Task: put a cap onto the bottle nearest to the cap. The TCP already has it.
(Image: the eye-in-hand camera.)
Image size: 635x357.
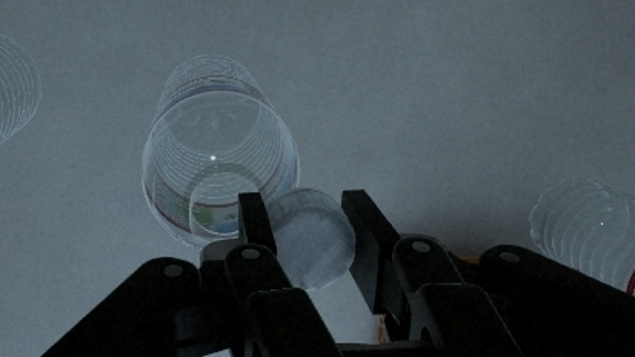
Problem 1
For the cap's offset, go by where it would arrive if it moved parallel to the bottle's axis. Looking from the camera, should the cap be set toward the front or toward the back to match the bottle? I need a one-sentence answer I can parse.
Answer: It should be set toward the front.
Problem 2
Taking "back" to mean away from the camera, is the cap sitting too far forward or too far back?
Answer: too far back
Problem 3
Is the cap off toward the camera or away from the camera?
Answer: away from the camera
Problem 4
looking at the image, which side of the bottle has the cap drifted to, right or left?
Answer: right
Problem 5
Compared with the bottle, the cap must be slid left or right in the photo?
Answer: Left
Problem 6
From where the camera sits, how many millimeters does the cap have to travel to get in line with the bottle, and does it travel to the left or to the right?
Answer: 22 mm, to the left
